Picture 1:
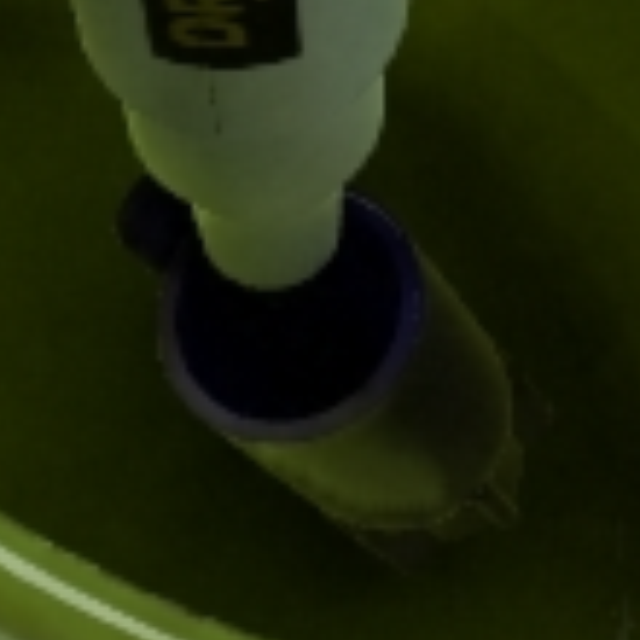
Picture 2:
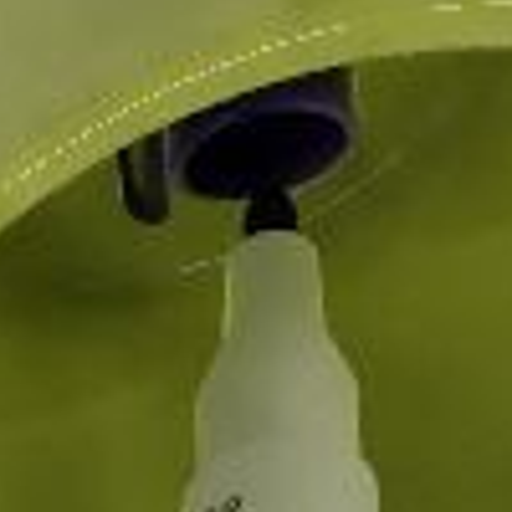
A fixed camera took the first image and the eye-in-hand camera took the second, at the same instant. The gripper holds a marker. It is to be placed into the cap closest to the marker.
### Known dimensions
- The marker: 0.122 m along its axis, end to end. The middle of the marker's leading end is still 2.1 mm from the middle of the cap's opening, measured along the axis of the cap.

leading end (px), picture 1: [279, 296]
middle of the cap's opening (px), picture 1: [286, 307]
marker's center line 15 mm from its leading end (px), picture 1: [261, 153]
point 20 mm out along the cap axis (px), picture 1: [162, 185]
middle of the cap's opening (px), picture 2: [264, 155]
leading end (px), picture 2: [269, 181]
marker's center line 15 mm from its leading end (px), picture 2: [274, 348]
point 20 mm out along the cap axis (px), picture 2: [295, 414]
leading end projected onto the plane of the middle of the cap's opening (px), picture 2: [266, 154]
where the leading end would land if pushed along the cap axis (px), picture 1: [291, 307]

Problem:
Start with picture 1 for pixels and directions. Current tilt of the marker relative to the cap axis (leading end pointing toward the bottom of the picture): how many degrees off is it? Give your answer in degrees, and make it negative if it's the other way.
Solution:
10.2

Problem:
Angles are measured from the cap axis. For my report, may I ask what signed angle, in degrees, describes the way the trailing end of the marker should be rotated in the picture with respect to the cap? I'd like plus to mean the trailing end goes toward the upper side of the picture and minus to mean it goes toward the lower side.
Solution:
-10.2°

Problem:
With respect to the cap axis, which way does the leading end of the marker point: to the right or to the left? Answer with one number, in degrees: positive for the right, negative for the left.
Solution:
-13.9

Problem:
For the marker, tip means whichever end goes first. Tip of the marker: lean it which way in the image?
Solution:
Right
